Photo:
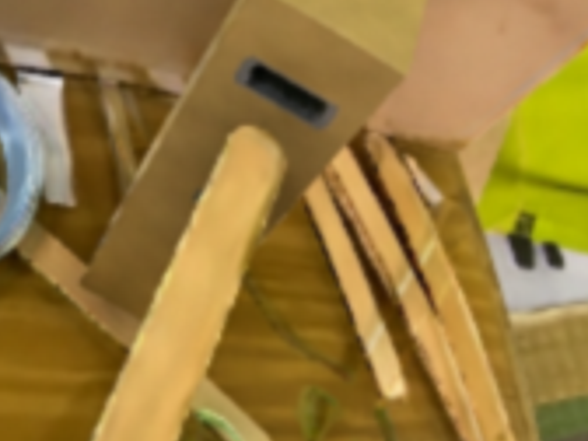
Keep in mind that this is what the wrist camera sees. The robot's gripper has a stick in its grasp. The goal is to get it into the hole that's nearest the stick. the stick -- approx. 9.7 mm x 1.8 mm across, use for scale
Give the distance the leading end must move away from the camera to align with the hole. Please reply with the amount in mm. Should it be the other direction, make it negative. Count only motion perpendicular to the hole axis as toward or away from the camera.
-4

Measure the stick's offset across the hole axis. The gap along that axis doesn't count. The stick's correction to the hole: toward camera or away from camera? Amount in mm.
Toward camera, 4 mm.

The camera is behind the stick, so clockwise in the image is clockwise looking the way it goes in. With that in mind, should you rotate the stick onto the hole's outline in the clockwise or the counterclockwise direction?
Rotate it in the counterclockwise direction.

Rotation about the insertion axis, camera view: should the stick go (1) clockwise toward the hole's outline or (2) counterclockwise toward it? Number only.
2

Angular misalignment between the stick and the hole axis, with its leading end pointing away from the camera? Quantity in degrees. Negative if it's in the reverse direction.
-6

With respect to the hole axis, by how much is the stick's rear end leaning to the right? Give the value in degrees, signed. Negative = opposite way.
-1
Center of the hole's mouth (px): (286, 93)
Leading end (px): (266, 134)
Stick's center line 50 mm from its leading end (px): (140, 426)
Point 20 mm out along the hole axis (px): (250, 180)
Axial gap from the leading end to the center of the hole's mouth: 5 mm
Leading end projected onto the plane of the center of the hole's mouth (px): (275, 112)
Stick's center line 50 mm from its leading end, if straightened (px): (150, 410)
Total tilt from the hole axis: 6°
